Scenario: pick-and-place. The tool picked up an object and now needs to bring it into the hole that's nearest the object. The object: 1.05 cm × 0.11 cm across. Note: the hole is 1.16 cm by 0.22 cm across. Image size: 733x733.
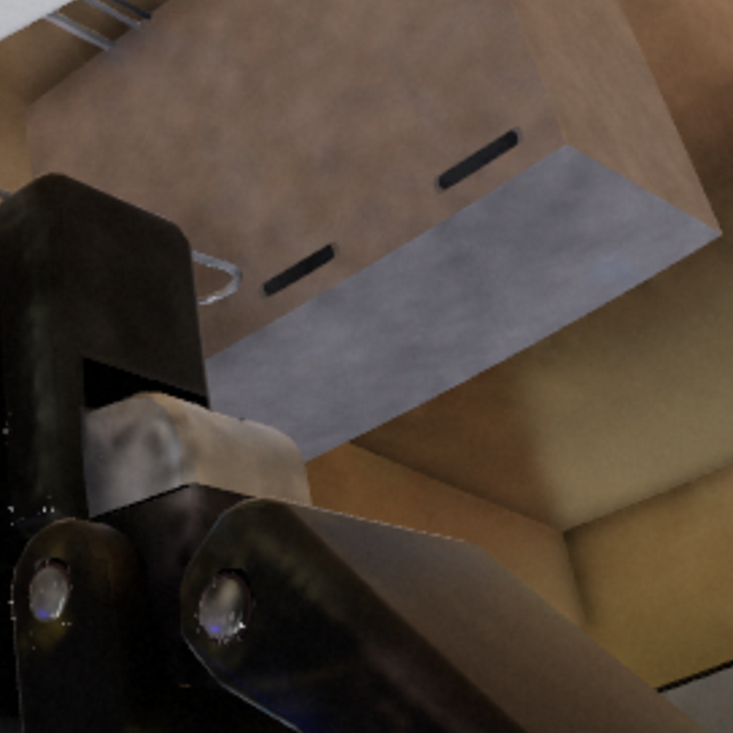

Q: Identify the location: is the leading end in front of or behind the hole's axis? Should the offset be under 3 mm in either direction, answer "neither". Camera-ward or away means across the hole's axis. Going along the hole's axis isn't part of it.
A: neither
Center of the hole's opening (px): (298, 271)
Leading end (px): (228, 292)
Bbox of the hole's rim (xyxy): [264, 245, 333, 296]
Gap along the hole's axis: 9.9 mm
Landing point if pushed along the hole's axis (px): (282, 311)
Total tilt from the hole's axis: 3.0°
